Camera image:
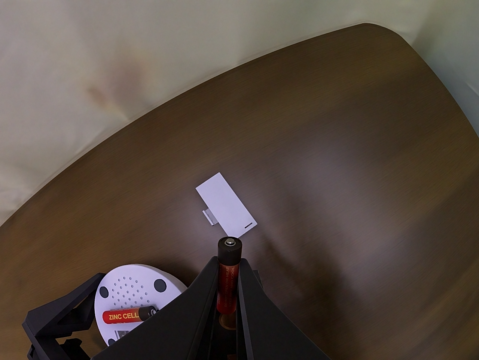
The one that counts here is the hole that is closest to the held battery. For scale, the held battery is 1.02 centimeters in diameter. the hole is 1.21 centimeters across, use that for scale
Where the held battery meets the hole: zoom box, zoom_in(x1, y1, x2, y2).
zoom_in(190, 250, 290, 350)
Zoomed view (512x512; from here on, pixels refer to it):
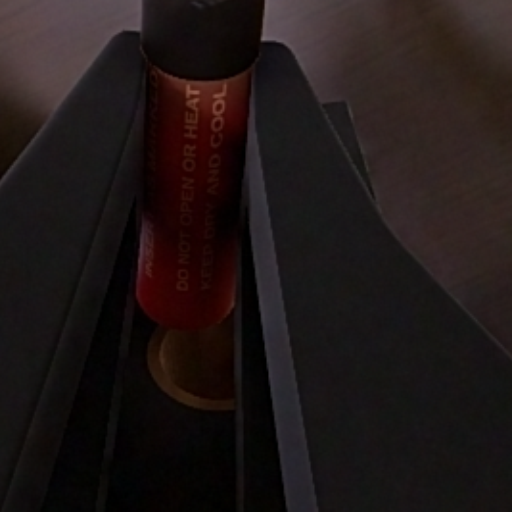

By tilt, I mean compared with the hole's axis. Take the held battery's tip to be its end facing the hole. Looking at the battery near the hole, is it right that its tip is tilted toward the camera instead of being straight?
No

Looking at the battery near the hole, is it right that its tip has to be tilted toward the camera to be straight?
Yes

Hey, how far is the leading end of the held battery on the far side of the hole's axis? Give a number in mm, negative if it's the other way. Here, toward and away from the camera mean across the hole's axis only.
7

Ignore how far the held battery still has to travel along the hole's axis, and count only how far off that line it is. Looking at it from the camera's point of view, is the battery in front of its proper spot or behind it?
behind

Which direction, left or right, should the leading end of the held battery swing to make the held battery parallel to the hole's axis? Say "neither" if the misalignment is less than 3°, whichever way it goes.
right

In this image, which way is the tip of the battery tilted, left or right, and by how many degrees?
Left, 5.7 degrees

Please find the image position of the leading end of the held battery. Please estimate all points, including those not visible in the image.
[186, 295]

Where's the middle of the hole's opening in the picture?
[221, 351]

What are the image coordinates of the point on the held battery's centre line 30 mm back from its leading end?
[198, 83]

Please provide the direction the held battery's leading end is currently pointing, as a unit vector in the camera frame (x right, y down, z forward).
[-0.07, 0.94, 0.35]

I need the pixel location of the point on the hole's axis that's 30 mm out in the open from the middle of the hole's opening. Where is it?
[204, 136]

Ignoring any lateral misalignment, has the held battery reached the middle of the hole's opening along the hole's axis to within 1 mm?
yes

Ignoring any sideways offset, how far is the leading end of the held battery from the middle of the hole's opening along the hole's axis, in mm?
1 mm

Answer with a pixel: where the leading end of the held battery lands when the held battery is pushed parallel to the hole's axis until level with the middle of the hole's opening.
[186, 299]

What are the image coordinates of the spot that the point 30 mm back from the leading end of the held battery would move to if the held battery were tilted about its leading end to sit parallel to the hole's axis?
[163, 78]
